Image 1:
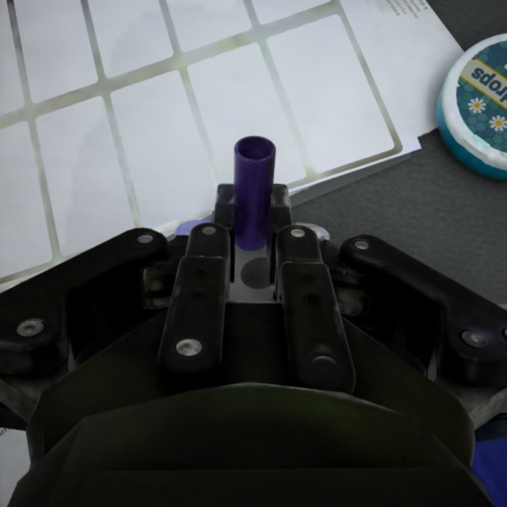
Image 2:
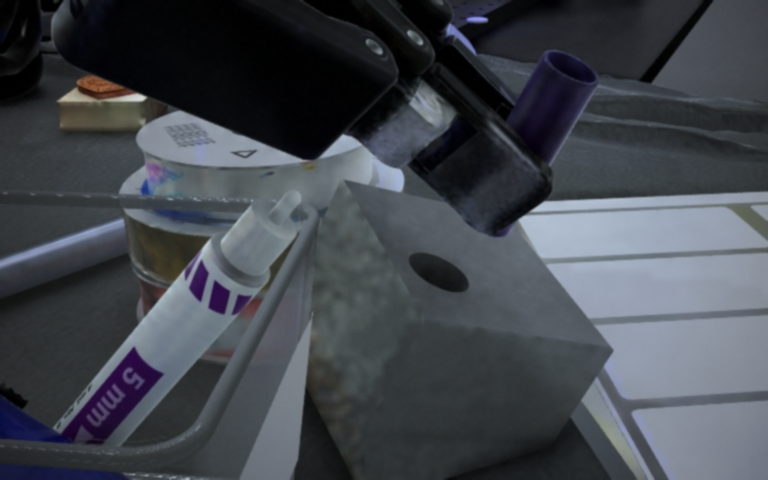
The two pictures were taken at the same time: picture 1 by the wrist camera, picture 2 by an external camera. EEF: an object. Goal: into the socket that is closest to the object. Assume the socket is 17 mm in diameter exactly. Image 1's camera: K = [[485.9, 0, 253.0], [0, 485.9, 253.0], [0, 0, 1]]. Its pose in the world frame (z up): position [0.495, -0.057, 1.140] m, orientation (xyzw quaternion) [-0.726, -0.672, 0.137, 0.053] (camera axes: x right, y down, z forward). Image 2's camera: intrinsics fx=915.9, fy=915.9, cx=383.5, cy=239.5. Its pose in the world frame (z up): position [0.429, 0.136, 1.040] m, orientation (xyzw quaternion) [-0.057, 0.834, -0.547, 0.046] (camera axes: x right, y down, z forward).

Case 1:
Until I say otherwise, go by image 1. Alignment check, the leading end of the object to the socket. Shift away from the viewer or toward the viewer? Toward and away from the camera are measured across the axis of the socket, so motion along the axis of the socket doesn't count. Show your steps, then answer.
Image 1: leading end at (250, 238), socket at (260, 272)
Image 2: leading end at (484, 218), socket at (439, 272)
Let g be the gap along the axis, d the offset away from image 1's camera, and s the offset to the right in image 1
s ≈ -0.8 mm
In image 1 it looks 14.5 mm out along the axis: 0.62 g + 0.78 d = 14.5
In image 2 it looks 17.2 mm out along the axis: 0.91 g + 0.12 d - 0.41 s = 17.2
Solving: g = 18.0 mm, d = 4.3 mm
Final answer: toward
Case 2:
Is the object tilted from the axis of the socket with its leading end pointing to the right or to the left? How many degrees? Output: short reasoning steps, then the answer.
Leading end at (250, 238)
30 mm back along its center line: (253, 182)
If it were straight, that would be at (238, 182)
The difference has a component of 14.4 px to the right
At about 2.79 px/mm, that's 14.4 / 2.79 = 5.2 mm
Its back end leans asin(5.2 / 30) = 10° that way, so its leading end points to the left
Final answer: left, 10°
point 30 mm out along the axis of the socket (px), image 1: (250, 225)
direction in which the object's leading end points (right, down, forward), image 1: [-0.03, 0.64, 0.76]
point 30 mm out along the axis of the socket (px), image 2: (491, 173)
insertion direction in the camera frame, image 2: [-0.40, 0.82, 0.42]
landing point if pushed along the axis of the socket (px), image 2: (453, 276)
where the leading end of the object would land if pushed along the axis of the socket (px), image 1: (256, 265)
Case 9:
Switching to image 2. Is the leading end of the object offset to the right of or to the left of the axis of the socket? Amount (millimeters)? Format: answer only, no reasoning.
right, 3.8 mm
